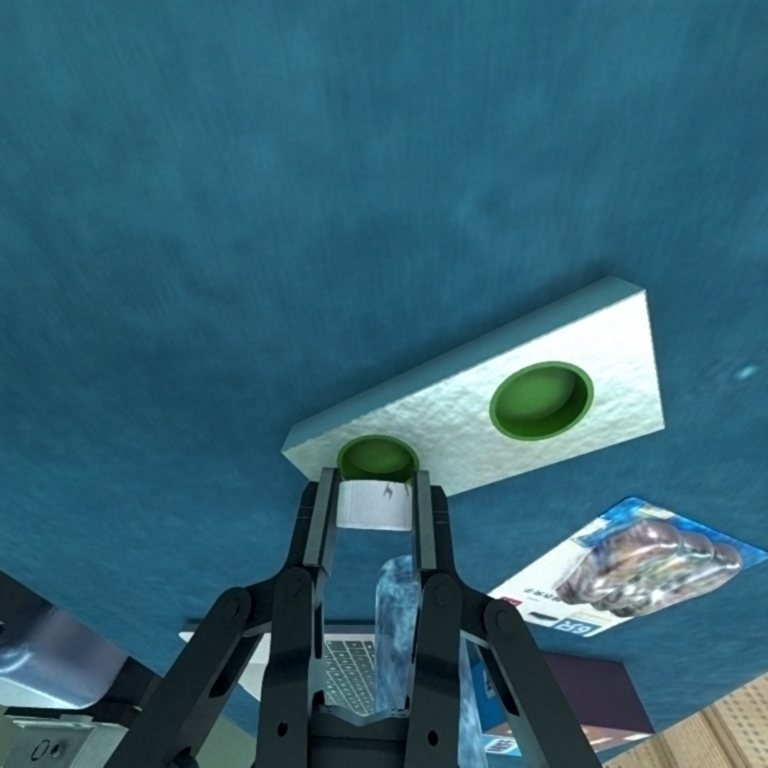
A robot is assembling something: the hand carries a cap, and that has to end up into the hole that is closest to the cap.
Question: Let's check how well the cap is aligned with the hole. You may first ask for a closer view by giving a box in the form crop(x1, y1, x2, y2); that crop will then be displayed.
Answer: crop(300, 410, 460, 570)
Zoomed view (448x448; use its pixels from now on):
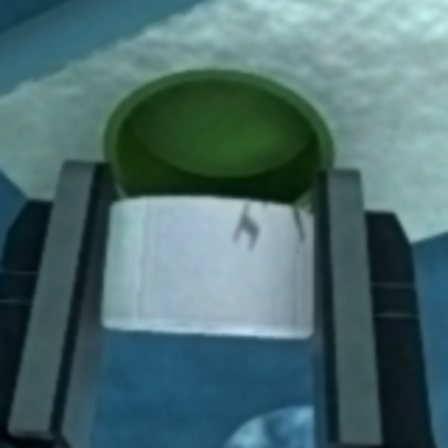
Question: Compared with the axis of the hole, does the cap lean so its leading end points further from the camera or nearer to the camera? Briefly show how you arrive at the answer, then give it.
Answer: If it were straight, the cap would be seen about 52° from end-on
It's seen about 83° from end-on
Its back end leans 83 - 52 = 31° further from the camera, so its leading end points nearer to the camera
=> nearer
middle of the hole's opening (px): (218, 155)
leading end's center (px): (212, 212)
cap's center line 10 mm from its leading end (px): (208, 280)
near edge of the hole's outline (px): (224, 79)
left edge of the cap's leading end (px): (111, 206)
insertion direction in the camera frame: [0.05, -0.54, 0.84]
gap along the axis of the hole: 11.1 mm
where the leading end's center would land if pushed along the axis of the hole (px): (217, 158)
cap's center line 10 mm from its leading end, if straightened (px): (207, 267)
